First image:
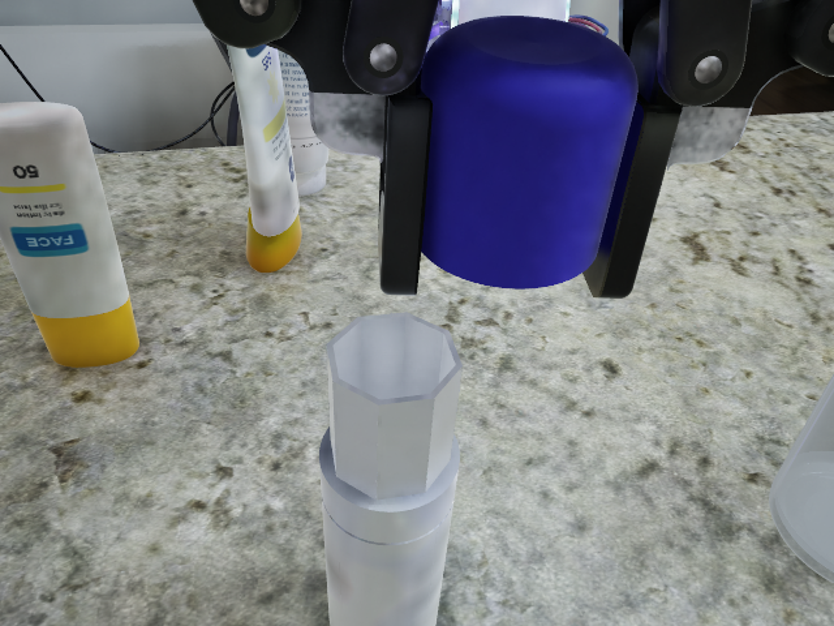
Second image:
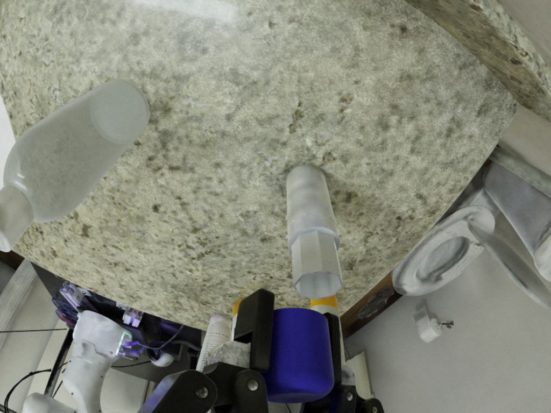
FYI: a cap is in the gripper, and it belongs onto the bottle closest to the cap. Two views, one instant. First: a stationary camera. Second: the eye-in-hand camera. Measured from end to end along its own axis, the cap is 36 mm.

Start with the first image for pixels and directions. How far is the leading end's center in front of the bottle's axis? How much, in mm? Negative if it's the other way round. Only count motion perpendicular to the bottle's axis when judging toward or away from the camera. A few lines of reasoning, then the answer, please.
The first image: leading end at (504, 230), bottle at (393, 354)
The second image: leading end at (290, 326), bottle at (318, 286)
Let g be the gap along the axis, d the offset away from the first image's camera, and s the offset to the right in the first image
s ≈ 20.0 mm
In the first image it looks 24.9 mm out along the axis: 0.74 g + 0.67 d - 0.06 s = 24.9
In the second image it looks -15.2 mm across the axis (right is positive): -0.79 d - 0.61 s = -15.2
Solving: g = 31.8 mm, d = 3.8 mm
Final answer: -3.8

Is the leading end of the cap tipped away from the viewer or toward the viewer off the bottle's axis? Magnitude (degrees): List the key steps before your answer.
If it were straight, the cap would be seen about 59° from end-on
It's seen about 57° from end-on
Its rear end leans 59 - 57 = 2° toward the viewer, so its leading end points away from the viewer
Final answer: Away, 2°

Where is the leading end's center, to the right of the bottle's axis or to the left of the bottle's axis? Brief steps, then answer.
Leading end at (504, 230), bottle at (393, 354)
Gap along the axis ≈ 32.1 mm
Pushed straight on, it lands at (484, 353)
Its miss has a component of 90.2 px to the right
Scale that way ≈ 4.51 px/mm
Offset = 90.2 / 4.51 = 20.0 mm
Final answer: Right

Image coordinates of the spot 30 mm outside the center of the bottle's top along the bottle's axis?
(398, 239)

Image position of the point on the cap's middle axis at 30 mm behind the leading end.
(528, 77)

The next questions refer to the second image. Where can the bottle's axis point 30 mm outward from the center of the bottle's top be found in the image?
(322, 331)

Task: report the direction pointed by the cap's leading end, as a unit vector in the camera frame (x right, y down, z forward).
[0.00, -0.60, 0.80]

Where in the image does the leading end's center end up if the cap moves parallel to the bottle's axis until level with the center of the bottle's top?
(290, 275)
